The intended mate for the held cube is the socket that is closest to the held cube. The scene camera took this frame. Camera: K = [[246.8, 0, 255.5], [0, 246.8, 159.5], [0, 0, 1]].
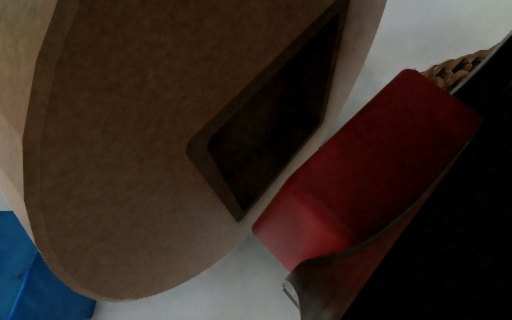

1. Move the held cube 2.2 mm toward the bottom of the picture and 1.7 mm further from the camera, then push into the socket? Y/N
No. That move goes the wrong way. Tilt the held cube's rear end 11° toward the top of the picture and 8° nearer to the camera, pivoting on its leading end. Twist it 9° anticlockwise, as seen from its rear end. Shift the held cube 2.2 mm toward the top of the picture and 1.7 mm further from the camera. Then guide it straight in.

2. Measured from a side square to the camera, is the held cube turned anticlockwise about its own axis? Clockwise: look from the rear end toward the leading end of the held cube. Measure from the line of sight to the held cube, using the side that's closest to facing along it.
no

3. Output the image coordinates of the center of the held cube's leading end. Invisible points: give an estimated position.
[316, 158]

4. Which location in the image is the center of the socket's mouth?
[283, 130]

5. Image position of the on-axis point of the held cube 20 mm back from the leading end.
[368, 206]

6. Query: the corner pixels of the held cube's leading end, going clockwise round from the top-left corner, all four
[284, 179], [409, 61], [329, 150], [248, 229]

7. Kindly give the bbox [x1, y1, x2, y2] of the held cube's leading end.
[248, 61, 409, 229]

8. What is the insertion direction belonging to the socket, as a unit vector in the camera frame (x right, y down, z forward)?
[-0.76, -0.53, 0.37]
